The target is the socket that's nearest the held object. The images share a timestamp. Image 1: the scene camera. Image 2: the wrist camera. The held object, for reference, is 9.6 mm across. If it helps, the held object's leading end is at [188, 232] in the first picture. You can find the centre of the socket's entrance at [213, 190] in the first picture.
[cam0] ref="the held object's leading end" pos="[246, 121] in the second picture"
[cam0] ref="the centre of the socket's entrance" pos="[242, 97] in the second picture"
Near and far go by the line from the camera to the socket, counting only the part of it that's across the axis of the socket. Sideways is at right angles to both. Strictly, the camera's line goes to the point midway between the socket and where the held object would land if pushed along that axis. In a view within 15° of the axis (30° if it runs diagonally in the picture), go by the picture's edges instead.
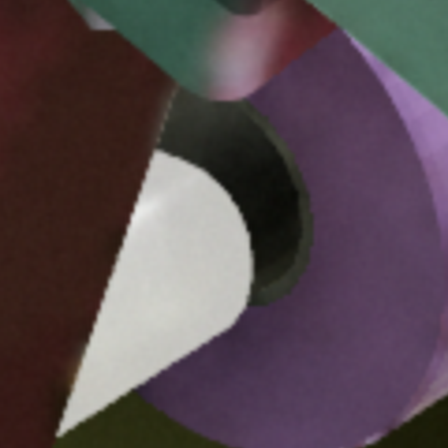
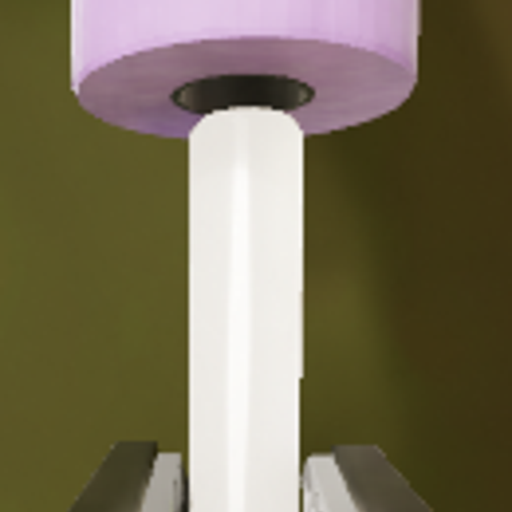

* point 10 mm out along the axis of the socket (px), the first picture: [80, 274]
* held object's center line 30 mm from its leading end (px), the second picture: [243, 471]
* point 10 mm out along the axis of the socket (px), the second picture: [241, 218]
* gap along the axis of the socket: 1.5 mm
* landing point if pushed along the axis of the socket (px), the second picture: [246, 103]
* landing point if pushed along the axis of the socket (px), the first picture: [208, 220]
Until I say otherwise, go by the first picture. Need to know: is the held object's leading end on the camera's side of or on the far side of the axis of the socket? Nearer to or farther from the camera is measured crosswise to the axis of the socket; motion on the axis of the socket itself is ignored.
far side
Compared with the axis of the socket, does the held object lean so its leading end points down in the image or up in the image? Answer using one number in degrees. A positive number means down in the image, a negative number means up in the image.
0
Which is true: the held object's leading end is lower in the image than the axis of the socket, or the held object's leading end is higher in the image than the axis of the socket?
lower
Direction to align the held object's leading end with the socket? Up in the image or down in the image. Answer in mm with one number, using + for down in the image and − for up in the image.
-1.1
